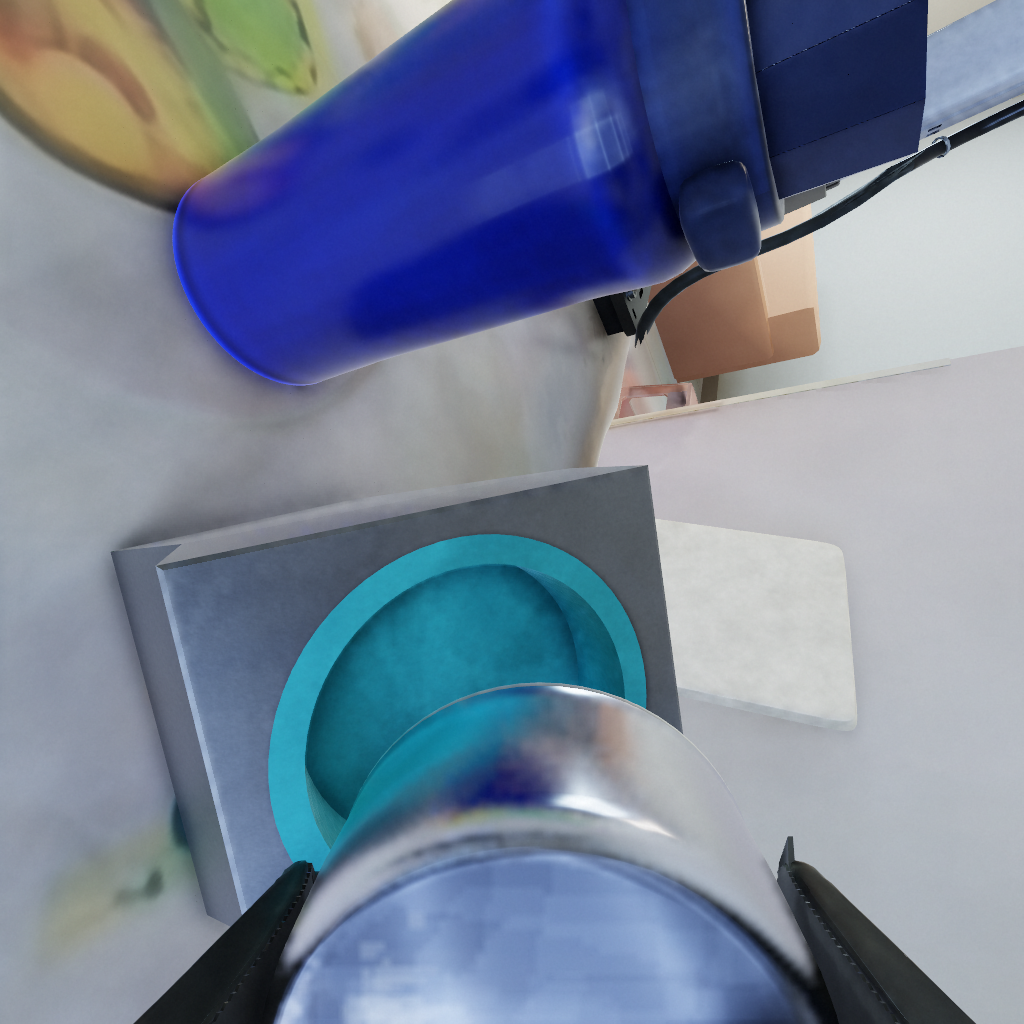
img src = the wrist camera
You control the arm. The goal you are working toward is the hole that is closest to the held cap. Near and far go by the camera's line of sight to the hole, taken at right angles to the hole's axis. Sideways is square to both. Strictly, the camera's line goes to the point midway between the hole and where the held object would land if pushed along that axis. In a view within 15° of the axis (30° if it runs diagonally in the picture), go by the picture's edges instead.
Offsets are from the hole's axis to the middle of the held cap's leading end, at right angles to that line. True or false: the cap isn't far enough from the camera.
False
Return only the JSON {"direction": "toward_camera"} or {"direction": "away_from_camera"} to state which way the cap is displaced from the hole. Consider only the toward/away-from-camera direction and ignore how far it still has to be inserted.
{"direction": "away_from_camera"}
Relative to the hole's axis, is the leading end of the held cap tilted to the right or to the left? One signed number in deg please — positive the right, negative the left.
23
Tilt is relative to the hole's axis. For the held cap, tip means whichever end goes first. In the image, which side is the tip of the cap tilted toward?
Right
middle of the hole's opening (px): (484, 732)
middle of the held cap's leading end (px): (544, 875)
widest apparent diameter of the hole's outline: 360 px
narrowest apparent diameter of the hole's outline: 295 px
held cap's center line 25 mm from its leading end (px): (544, 1014)
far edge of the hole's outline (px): (569, 839)
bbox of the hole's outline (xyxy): [305, 564, 624, 903]
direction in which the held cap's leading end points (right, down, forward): [0.05, -0.07, 1.00]
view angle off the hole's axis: 32°
